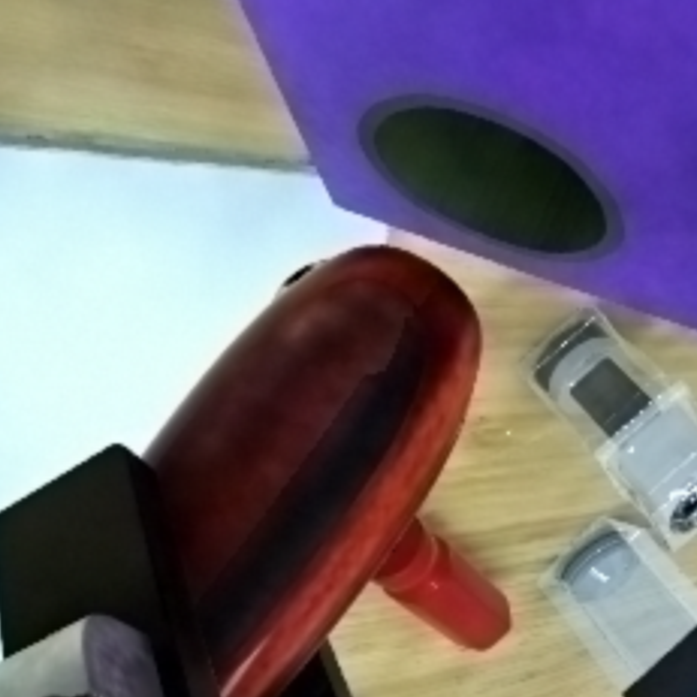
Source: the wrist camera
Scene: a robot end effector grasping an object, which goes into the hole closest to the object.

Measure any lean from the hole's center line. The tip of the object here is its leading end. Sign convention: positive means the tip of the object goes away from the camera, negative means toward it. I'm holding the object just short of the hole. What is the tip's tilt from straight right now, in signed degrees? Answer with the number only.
6
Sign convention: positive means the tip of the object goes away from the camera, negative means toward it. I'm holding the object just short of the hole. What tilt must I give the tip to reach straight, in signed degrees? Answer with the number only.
-6
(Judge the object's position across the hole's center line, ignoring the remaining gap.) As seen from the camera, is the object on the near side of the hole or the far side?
far
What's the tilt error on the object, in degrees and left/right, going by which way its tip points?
9° right
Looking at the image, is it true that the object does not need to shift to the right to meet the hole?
No
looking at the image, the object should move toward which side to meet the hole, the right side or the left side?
the right side
